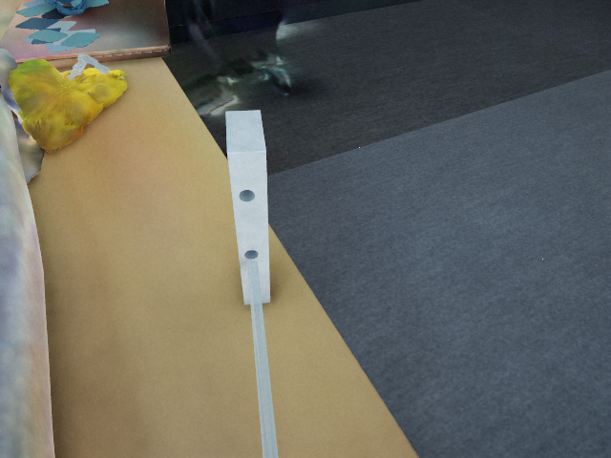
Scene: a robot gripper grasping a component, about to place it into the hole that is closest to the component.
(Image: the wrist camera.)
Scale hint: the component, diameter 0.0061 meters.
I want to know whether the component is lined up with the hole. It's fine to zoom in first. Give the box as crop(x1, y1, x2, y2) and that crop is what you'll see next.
crop(210, 210, 310, 310)
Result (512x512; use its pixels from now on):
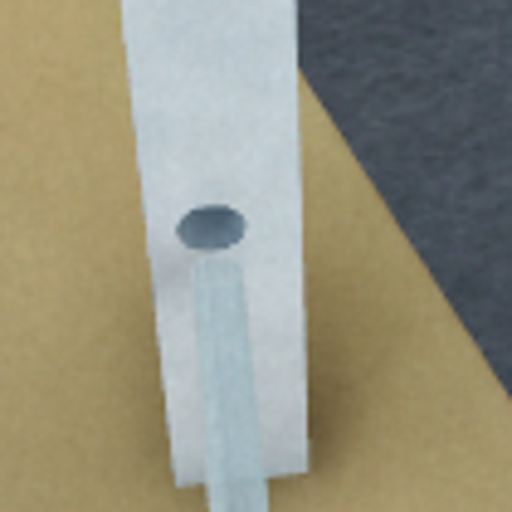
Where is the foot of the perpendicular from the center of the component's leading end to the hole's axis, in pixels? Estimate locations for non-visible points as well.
(213, 252)
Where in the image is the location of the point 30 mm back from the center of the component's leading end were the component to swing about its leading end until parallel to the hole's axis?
(234, 493)
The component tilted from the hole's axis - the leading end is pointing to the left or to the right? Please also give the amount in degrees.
left, 1 degree
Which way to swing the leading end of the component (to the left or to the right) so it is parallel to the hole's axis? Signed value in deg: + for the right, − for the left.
1
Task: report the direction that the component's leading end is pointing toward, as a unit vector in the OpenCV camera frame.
[-0.16, -0.70, 0.69]
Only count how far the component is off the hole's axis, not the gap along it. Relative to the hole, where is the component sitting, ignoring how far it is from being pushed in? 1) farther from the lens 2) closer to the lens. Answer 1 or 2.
1
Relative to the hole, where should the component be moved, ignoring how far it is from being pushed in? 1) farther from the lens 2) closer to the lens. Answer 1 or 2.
2
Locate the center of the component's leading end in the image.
(216, 272)
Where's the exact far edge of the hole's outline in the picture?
(213, 251)
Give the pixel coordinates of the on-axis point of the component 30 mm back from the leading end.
(236, 489)
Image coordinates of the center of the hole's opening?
(211, 228)
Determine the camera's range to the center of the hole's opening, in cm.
23.8 cm
